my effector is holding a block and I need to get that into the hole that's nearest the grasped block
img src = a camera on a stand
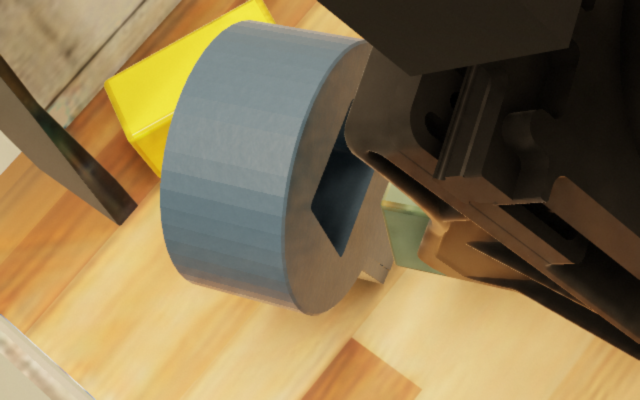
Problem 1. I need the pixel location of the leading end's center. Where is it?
[403, 190]
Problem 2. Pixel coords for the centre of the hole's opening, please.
[347, 179]
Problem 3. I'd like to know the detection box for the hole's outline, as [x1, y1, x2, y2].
[309, 96, 380, 258]
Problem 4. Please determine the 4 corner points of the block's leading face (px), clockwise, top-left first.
[414, 112], [426, 177], [393, 267], [377, 205]
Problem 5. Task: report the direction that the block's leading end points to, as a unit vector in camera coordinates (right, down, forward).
[-0.92, -0.19, 0.34]
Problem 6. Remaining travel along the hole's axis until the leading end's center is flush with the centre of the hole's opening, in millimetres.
17.0 mm
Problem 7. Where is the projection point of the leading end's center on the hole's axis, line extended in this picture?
[405, 192]
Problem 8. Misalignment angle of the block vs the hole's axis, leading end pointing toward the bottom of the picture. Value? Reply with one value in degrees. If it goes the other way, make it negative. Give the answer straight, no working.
1
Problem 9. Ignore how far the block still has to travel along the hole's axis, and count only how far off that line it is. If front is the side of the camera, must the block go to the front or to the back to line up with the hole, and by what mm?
To the back, 1.8 mm.
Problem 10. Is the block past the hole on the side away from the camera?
No
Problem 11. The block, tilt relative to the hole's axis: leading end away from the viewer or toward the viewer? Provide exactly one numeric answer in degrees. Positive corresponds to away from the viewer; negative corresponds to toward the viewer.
-2
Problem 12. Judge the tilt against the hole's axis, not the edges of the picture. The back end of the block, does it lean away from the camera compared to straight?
Yes
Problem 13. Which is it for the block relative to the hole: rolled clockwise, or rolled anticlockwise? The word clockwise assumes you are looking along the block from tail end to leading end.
Clockwise
